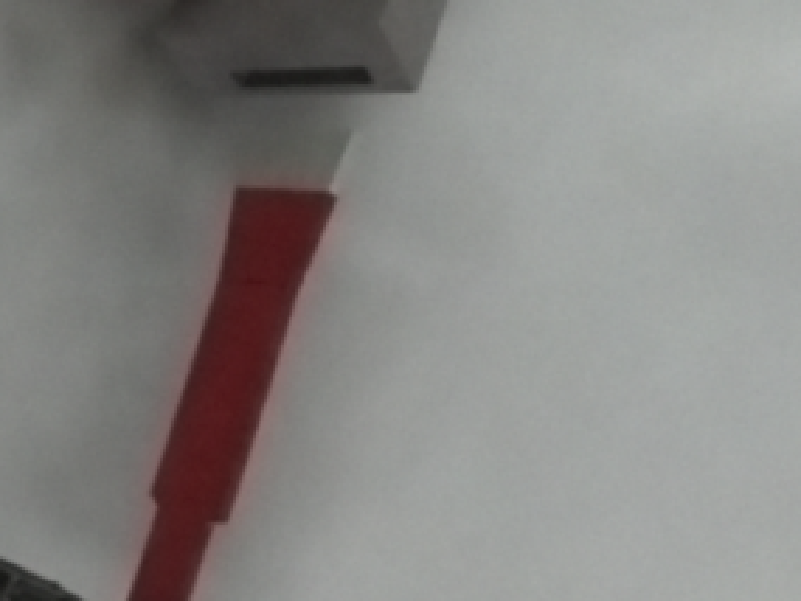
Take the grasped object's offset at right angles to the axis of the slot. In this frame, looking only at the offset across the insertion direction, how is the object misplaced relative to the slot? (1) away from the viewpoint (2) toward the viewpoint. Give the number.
1

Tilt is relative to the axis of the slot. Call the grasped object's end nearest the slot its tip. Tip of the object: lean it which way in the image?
Right

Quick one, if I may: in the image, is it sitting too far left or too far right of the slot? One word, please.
right

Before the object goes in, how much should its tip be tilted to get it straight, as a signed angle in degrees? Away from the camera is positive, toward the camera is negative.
+16°

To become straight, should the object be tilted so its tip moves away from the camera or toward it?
It should be tilted so its tip moves away from the camera.

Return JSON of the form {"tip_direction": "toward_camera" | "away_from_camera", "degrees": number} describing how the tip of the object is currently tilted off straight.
{"tip_direction": "toward_camera", "degrees": 16}
